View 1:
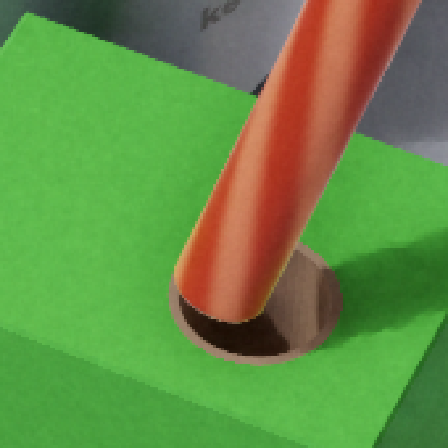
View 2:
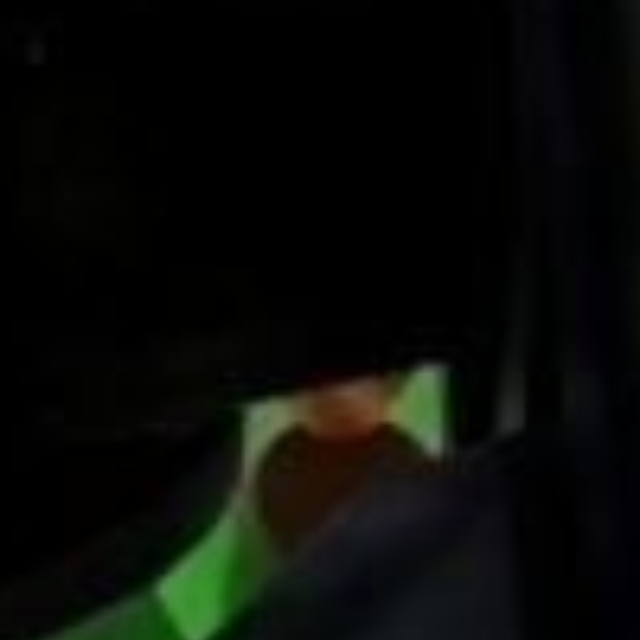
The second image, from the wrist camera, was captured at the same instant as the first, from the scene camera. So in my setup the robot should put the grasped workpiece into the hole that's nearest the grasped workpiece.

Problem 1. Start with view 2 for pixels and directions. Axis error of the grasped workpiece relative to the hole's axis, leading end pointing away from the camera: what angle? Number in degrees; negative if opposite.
22
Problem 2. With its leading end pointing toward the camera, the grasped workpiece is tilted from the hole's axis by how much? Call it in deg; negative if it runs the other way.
-22
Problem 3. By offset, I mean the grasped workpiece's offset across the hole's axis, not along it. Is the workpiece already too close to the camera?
No
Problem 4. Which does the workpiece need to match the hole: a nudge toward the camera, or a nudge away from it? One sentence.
It needs a nudge toward the camera.
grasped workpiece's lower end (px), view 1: (217, 291)
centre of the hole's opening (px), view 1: (255, 297)
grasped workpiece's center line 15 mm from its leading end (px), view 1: (281, 163)
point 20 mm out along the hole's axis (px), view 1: (268, 148)
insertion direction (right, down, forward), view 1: [-0.03, 0.60, 0.80]
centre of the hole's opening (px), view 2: (351, 497)
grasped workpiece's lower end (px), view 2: (337, 377)
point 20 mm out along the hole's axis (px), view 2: (392, 339)
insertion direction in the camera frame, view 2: [-0.07, 0.67, 0.73]
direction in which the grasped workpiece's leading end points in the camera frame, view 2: [-0.03, 0.35, 0.94]
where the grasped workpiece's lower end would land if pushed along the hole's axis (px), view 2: (325, 425)
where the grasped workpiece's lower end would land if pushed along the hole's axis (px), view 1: (214, 336)
